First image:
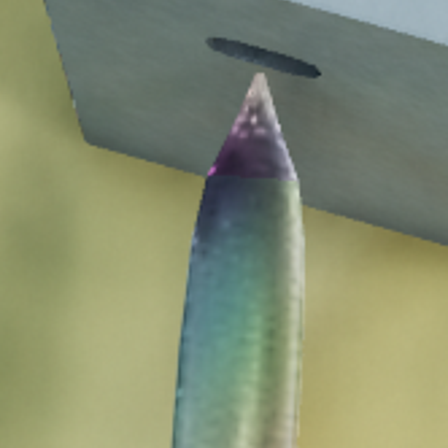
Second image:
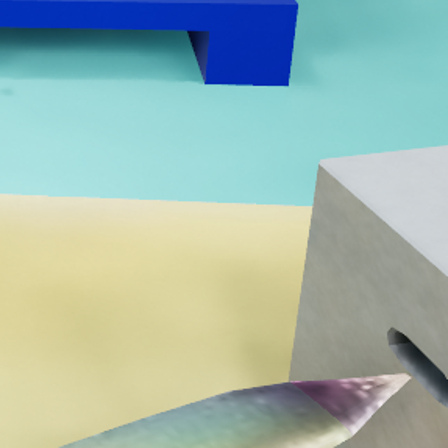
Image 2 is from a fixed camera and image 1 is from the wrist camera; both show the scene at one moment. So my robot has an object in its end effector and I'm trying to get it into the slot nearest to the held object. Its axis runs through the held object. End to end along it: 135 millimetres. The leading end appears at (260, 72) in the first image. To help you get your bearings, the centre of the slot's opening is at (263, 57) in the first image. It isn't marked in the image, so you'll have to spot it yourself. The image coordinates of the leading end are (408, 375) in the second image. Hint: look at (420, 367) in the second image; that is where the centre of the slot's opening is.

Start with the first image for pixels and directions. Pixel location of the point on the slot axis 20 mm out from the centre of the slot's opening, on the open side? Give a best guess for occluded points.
(217, 193)
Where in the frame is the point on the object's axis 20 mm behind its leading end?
(249, 216)
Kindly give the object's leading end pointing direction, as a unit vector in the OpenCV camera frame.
[0.05, -0.97, 0.24]
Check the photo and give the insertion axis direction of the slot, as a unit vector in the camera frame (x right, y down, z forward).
[0.27, -0.93, 0.27]
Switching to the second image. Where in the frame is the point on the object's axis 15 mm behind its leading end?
(318, 408)
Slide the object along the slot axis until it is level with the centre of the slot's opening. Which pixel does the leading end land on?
(420, 374)
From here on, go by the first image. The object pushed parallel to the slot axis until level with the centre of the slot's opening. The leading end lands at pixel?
(263, 61)
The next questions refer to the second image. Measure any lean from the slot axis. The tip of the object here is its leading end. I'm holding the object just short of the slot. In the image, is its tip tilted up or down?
Up
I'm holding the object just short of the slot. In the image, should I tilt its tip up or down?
Down
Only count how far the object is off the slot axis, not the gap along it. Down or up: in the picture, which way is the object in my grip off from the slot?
down
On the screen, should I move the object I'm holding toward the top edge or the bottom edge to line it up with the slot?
top
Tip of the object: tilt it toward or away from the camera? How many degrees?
Toward, 9°
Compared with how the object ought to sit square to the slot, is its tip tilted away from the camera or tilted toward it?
Away from the camera
